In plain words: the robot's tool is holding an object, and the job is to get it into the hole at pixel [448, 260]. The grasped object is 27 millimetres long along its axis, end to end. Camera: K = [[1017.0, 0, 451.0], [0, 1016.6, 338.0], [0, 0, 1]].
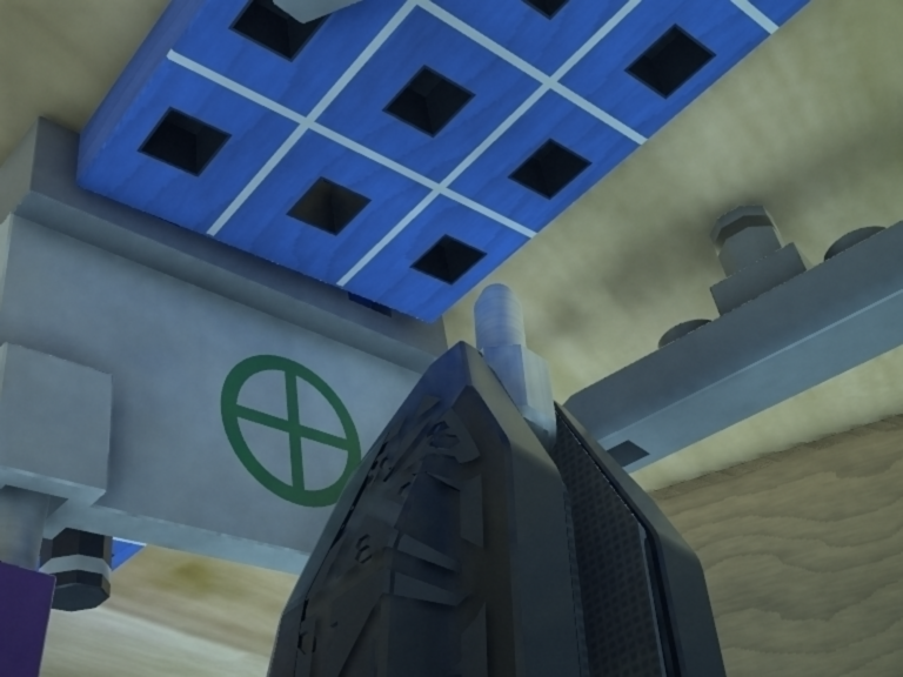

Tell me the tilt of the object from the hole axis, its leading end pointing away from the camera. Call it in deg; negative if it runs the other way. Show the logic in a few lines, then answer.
If it were straight, the object would be seen about 53° from end-on
It's seen about 41° from end-on
Its back end leans 53 - 41 = 12° nearer to the camera, so its leading end points further from the camera
Final answer: 12
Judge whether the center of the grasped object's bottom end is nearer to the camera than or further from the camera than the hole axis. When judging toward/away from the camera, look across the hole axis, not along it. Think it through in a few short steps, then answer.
Leading end at [496, 294], hole at [448, 260]
Gap along the axis ≈ 14.6 mm
Pushed straight in, it lands at [478, 215]
Its miss has a component of 37.1 px nearer to the camera
Scale that way ≈ 4.45 px/mm
Offset = 37.1 / 4.45 = 8.3 mm
Final answer: nearer
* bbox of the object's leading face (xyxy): [477, 279, 515, 308]
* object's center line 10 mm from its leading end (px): [500, 344]
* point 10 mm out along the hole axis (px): [458, 312]
